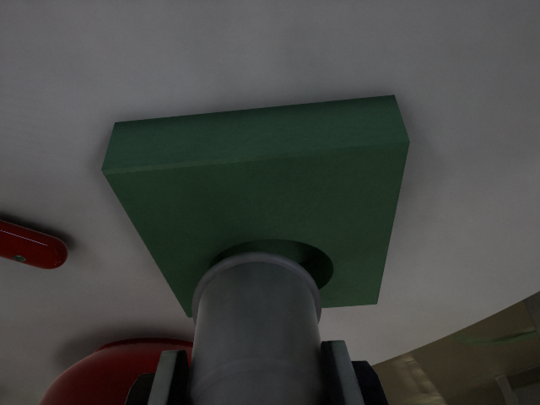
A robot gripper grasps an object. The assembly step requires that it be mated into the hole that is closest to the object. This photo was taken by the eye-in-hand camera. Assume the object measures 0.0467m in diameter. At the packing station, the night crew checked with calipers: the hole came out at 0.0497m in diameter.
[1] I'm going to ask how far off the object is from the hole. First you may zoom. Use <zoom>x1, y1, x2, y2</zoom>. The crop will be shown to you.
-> <zoom>100, 125, 380, 405</zoom>
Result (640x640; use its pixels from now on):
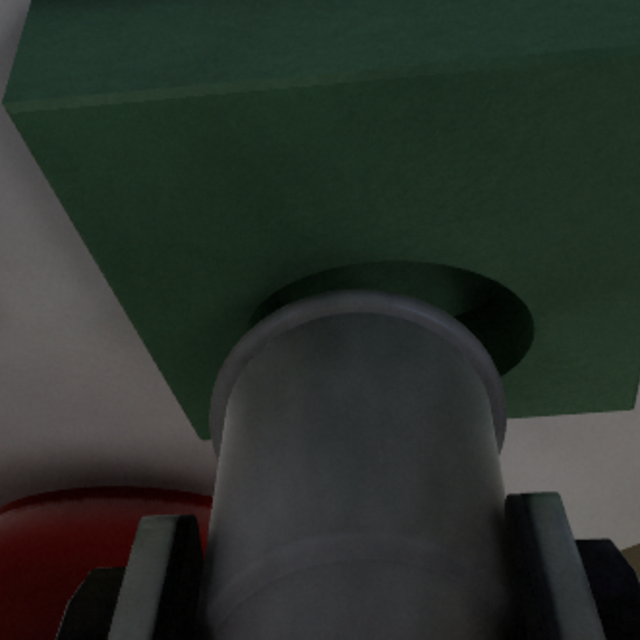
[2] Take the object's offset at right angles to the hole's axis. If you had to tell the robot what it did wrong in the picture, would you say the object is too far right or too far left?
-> I'd say it's too far left.
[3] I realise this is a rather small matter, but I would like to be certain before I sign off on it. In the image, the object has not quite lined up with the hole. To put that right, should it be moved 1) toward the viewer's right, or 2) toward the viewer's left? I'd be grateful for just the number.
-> 1
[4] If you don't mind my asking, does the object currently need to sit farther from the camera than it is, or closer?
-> farther
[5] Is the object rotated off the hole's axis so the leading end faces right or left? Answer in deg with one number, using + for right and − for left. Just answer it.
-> -1
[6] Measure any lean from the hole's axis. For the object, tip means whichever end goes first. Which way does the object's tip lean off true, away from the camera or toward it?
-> Away
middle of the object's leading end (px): [358, 413]
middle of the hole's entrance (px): [390, 341]
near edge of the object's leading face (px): [354, 284]
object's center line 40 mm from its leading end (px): [361, 601]
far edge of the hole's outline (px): [390, 405]
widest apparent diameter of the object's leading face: 290 px
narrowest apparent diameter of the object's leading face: 244 px
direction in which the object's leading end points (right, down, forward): [-0.03, -0.36, 0.93]
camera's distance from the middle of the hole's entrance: 17.6 cm
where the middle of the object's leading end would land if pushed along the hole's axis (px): [357, 329]
